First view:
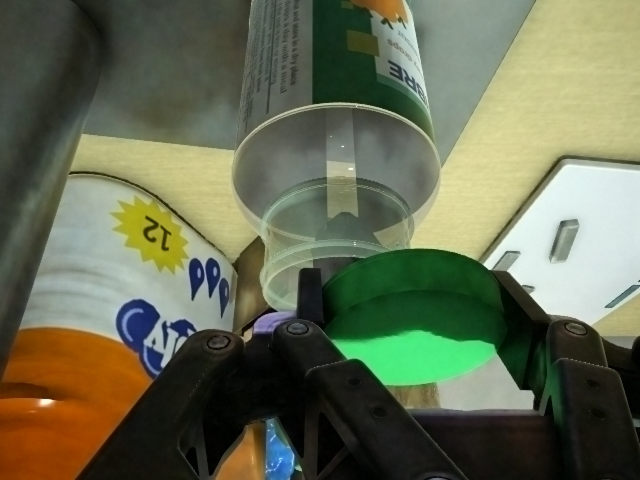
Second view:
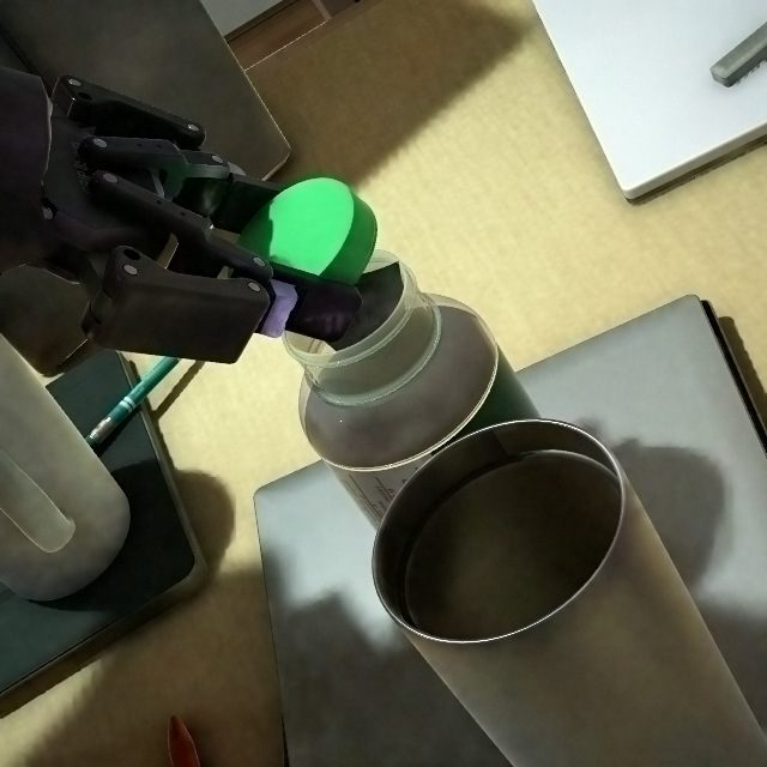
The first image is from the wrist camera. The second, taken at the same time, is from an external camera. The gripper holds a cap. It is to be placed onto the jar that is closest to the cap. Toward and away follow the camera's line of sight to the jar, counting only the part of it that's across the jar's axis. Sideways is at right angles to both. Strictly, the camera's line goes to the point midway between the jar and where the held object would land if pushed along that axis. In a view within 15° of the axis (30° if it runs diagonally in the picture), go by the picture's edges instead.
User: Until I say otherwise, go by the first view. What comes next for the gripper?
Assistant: Swing the cap's tail end 9.0° to the far side, pivoting on its leading end. Shift the cap 22 mm left and 1 mm to the far side. Then guide it straight on.
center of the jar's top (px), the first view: (338, 294)
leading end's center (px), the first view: (406, 307)
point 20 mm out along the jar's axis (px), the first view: (340, 351)
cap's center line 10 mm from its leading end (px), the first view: (409, 334)
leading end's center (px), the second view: (310, 261)
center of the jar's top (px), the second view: (342, 301)
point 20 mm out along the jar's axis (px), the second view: (318, 264)
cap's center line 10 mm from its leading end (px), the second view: (294, 245)
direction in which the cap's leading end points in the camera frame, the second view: [0.55, 0.54, 0.64]
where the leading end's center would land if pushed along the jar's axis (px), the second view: (318, 273)
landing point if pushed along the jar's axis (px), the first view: (404, 289)
